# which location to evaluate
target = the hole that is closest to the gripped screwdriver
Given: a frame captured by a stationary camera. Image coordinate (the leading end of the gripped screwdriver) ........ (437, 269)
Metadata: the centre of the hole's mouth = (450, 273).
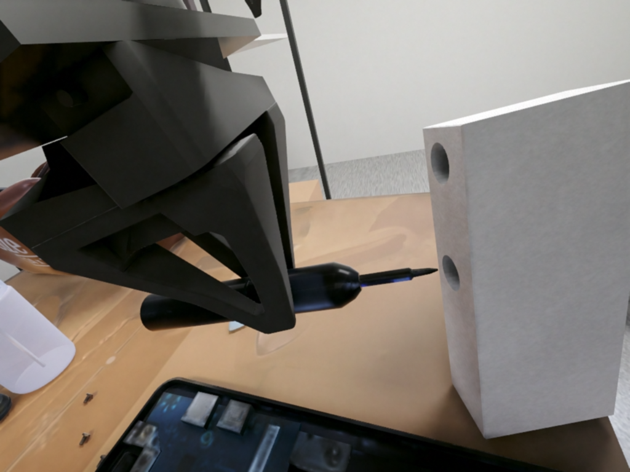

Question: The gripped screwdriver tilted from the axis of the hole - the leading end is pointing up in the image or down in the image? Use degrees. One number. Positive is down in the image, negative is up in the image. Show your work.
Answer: Leading end at (437, 269)
50 mm back along its center line: (310, 288)
If it were straight, that would be at (307, 299)
The difference has a component of 10.3 px up in the image
At about 2.55 px/mm, that's 10.3 / 2.55 = 4.0 mm
Its tail end leans asin(4.0 / 50) = 5° that way, so its leading end points down in the image
=> 5
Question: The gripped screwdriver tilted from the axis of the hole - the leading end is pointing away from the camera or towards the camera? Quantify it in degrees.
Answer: towards, 10°
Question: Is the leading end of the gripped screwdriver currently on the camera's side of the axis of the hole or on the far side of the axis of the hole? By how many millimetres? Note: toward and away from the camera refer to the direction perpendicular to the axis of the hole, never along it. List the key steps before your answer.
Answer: Leading end at (437, 269), hole at (450, 273)
Gap along the axis ≈ 4.4 mm
Pushed straight in, it lands at (449, 267)
Its miss has a component of 0.9 px towards the camera
Scale that way ≈ 0.97 px/mm
Offset = 0.9 / 0.97 = 0.9 mm
=> camera's side, 0.9 mm
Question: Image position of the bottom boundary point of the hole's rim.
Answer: (456, 291)
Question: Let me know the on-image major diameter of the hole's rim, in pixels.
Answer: 38 px
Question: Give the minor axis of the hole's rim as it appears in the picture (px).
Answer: 13 px
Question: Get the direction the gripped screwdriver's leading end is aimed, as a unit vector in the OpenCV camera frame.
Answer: [0.95, -0.19, -0.25]
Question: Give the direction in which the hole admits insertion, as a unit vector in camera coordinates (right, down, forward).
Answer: [0.97, -0.23, -0.06]
